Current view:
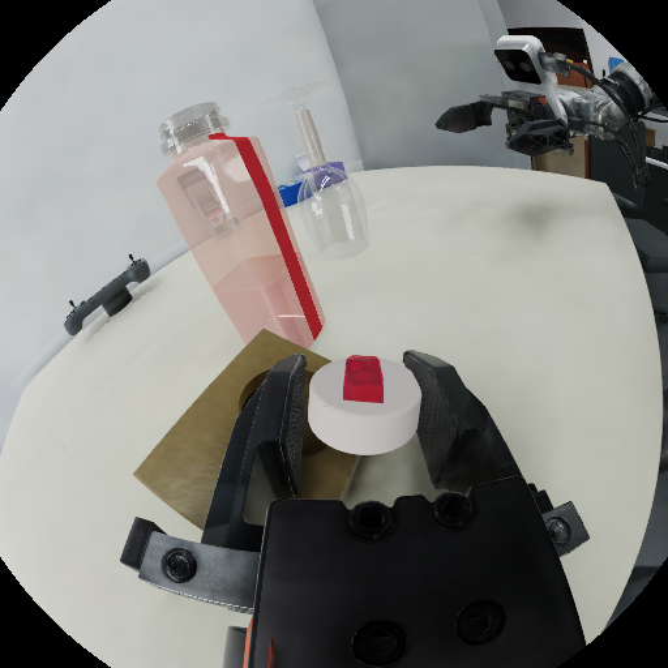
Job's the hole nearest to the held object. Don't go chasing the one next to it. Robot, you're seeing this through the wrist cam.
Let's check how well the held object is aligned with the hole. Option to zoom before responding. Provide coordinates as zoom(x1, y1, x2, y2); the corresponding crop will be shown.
zoom(150, 258, 560, 668)
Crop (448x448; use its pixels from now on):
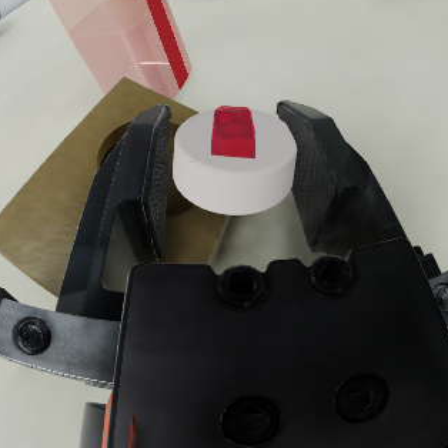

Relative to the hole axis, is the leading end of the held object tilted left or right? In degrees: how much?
17° right

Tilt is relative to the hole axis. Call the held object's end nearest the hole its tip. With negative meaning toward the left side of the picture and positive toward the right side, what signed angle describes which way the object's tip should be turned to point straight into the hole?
-17°

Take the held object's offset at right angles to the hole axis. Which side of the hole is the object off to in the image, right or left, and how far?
Right, 26 mm

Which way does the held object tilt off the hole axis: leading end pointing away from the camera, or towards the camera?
towards

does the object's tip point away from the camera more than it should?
no
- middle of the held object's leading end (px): (233, 170)
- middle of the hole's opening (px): (155, 163)
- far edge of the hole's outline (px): (175, 123)
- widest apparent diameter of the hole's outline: 116 px
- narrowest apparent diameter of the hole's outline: 98 px
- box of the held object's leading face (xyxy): [173, 138, 293, 215]
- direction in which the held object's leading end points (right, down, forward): [0.00, 0.92, 0.39]
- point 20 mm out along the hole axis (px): (161, 130)
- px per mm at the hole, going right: 2.8
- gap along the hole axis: 10 mm
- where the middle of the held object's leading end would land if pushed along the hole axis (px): (225, 184)
